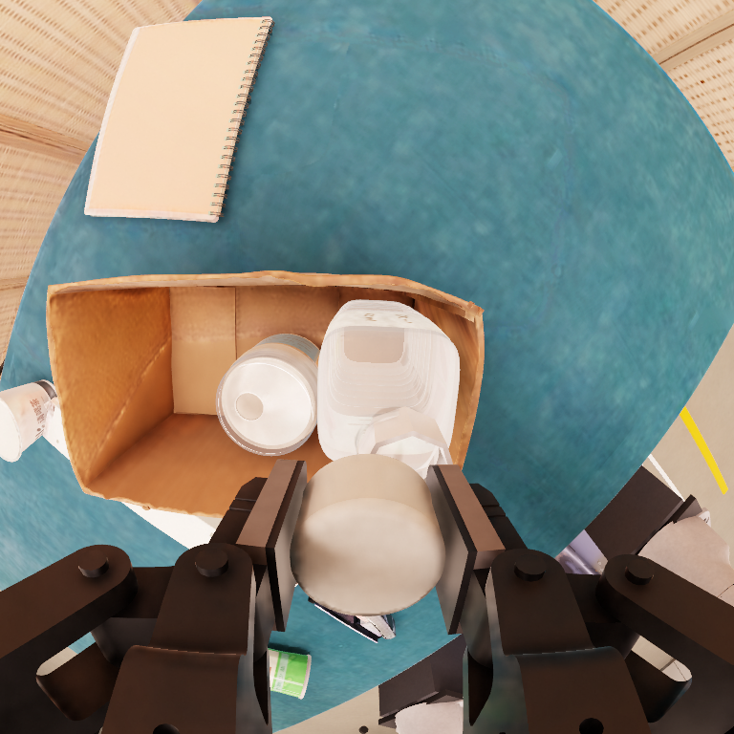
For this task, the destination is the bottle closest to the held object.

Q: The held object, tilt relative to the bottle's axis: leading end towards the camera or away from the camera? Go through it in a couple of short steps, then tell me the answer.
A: Leading end at (366, 512)
20 mm back along its center line: (367, 566)
If it were straight, that would be at (368, 569)
The difference has a component of 3.7 px towards the camera
At about 3.43 px/mm, that's 3.7 / 3.43 = 1.1 mm
Its tail end leans asin(1.1 / 20) = 3° that way, so its leading end points away from the camera
=> away
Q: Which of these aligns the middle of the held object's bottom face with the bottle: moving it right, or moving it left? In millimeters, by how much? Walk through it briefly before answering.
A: Leading end at (366, 512), bottle at (408, 476)
Gap along the axis ≈ 11.8 mm
Pushed straight on, it lands at (366, 486)
Its miss has a component of 43.3 px left
Scale that way ≈ 3.73 px/mm
Offset = 43.3 / 3.73 = 11.6 mm
=> right, 11.6 mm
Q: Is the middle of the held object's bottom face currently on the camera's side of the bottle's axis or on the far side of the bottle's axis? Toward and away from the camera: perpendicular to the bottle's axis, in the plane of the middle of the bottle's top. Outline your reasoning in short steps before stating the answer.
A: Leading end at (366, 512), bottle at (408, 476)
Gap along the axis ≈ 11.8 mm
Pushed straight on, it lands at (366, 486)
Its miss has a component of 5.8 px away from the camera
Scale that way ≈ 3.11 px/mm
Offset = 5.8 / 3.11 = 1.9 mm
=> far side
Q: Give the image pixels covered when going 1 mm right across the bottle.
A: 3.7
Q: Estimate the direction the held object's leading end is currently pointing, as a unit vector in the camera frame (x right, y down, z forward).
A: [-0.01, -0.20, 0.98]
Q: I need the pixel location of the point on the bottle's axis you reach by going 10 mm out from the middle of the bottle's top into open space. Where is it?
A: (412, 496)
